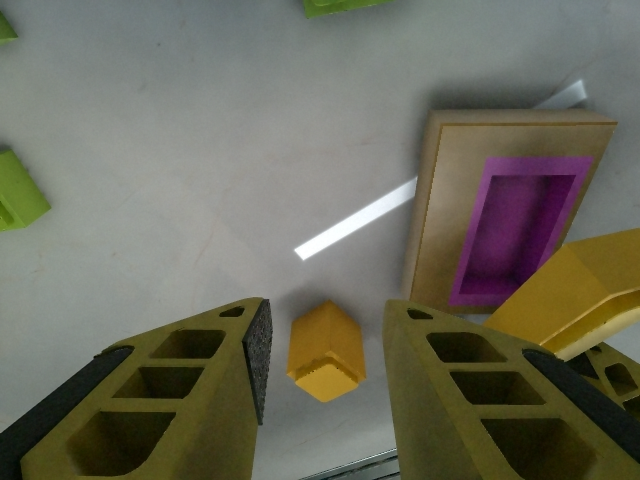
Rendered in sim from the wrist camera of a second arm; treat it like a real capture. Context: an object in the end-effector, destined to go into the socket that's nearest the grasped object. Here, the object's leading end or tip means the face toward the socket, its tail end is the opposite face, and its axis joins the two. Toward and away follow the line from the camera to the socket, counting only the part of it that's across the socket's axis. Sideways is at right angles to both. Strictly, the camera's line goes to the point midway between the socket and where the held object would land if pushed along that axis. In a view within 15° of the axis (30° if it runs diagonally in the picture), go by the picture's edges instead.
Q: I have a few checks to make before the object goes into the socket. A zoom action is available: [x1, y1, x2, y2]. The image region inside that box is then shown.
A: [300, 90, 640, 430]
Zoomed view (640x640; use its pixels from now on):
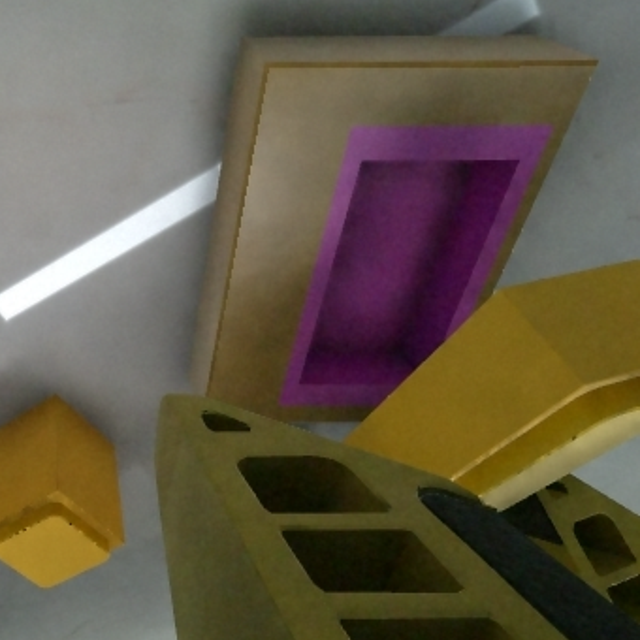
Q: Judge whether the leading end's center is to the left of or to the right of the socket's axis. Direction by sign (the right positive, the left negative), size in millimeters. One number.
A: 0
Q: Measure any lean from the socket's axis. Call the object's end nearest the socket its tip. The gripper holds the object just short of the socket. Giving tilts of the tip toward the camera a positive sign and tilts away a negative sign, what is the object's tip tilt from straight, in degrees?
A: +25.2°
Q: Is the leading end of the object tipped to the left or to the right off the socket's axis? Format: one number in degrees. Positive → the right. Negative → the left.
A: -0.1
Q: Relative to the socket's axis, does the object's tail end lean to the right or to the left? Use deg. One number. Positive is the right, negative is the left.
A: 0.1
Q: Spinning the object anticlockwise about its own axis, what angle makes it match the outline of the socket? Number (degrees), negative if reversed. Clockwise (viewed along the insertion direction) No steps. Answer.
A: 3.7
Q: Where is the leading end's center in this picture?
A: [461, 368]
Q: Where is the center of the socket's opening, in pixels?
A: [396, 285]
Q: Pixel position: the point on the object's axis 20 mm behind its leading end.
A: [529, 456]
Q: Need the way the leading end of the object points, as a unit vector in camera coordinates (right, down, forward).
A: [-0.28, -0.76, 0.58]
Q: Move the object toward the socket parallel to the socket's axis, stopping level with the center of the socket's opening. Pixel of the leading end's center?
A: [397, 286]
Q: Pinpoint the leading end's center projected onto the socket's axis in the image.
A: [460, 367]
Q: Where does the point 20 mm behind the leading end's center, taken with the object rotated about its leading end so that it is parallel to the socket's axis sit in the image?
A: [518, 441]
